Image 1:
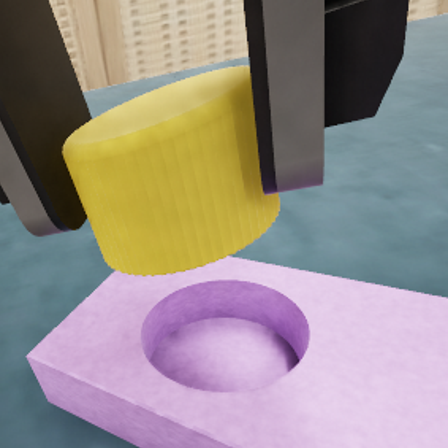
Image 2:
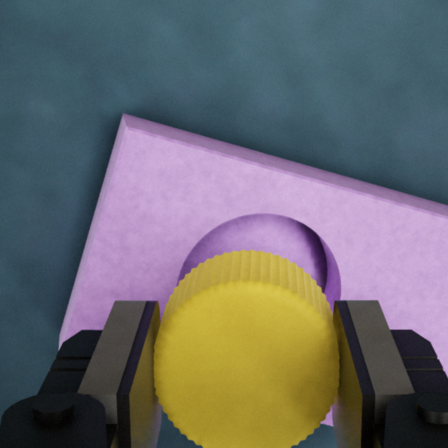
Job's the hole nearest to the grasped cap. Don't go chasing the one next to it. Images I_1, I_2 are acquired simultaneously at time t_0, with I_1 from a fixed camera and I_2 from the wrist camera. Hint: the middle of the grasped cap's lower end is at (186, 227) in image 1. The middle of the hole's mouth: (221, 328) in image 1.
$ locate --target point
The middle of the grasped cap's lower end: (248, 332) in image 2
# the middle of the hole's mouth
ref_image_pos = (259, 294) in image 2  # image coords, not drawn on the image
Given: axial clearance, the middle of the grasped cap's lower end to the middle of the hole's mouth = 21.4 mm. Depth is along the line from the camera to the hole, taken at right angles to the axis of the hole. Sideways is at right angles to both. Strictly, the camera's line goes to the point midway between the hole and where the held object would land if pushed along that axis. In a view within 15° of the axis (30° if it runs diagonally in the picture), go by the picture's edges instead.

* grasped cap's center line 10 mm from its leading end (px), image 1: (170, 167)
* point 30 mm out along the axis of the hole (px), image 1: (219, 176)
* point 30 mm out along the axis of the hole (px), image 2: (291, 354)
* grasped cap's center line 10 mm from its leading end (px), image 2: (247, 353)
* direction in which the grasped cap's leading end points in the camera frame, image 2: [0.03, -0.21, 0.98]
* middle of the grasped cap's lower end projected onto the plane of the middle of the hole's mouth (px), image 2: (230, 291)
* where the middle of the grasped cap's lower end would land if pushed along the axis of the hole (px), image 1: (193, 323)
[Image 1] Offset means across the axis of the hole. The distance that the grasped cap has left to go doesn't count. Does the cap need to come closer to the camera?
Yes.
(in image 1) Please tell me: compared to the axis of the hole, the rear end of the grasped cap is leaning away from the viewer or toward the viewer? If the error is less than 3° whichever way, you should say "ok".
away
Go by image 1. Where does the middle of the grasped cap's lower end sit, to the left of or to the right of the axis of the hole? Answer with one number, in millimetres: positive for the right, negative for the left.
-5.4
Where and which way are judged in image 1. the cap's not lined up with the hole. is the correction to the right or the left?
to the right
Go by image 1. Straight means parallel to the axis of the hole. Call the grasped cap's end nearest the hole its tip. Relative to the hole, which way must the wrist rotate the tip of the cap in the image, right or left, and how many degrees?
Left, 10 degrees
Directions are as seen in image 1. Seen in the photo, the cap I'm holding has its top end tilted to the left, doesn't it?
Yes
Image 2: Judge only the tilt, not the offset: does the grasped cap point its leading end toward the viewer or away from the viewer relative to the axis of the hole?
away
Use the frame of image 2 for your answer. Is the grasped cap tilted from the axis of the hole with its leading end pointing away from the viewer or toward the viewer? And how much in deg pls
away, 6°
